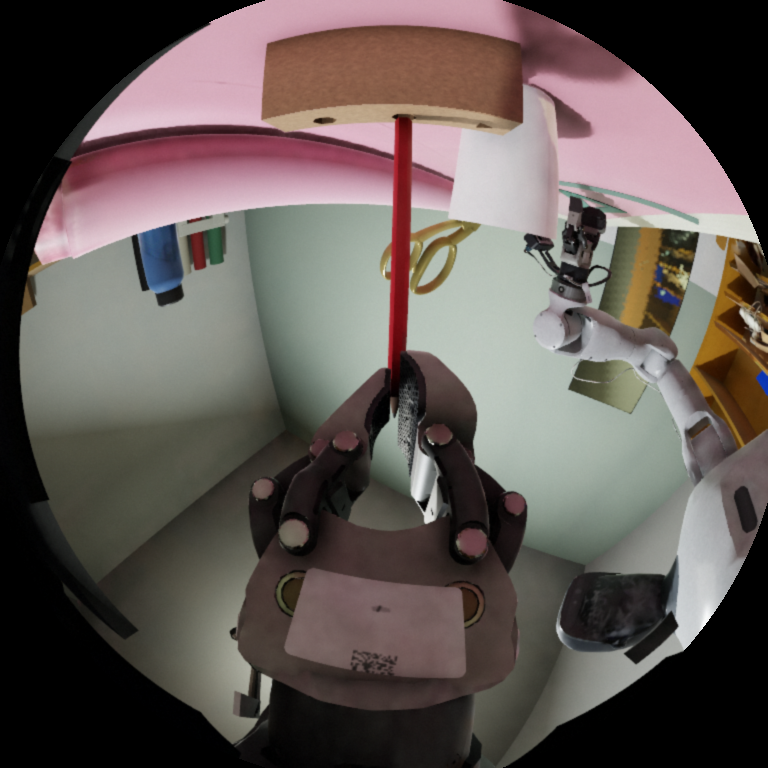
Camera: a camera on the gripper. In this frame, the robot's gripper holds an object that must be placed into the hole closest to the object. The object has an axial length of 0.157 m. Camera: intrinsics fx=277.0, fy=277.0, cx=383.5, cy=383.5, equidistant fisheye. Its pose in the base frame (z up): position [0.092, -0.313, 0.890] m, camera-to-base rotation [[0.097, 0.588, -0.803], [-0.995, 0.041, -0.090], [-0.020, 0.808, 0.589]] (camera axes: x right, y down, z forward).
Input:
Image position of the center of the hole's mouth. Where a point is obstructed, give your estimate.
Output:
(403, 117)
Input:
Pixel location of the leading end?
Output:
(403, 121)
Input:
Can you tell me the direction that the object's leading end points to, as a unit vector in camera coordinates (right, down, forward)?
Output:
[0.03, -0.95, -0.31]
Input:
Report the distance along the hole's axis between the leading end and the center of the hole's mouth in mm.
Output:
2.9 mm
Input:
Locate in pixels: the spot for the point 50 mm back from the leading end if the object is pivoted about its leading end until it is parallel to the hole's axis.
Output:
(401, 208)
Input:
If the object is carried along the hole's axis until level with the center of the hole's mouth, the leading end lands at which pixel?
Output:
(403, 116)
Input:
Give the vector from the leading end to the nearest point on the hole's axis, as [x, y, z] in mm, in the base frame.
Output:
[-1.5, -0.4, 0.0]
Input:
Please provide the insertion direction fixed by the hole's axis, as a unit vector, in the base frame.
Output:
[0.00, 0.00, -1.00]
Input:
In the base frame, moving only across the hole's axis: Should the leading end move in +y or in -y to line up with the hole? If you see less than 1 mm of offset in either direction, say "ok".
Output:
ok
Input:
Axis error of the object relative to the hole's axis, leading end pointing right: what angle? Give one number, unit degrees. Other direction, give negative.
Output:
-0.5
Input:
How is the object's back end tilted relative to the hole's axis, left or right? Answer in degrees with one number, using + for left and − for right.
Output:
-0.5
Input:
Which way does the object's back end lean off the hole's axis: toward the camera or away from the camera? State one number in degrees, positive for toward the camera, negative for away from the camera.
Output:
+17.8
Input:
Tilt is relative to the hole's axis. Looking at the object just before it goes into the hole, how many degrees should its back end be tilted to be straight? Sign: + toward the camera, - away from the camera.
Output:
-17.8°
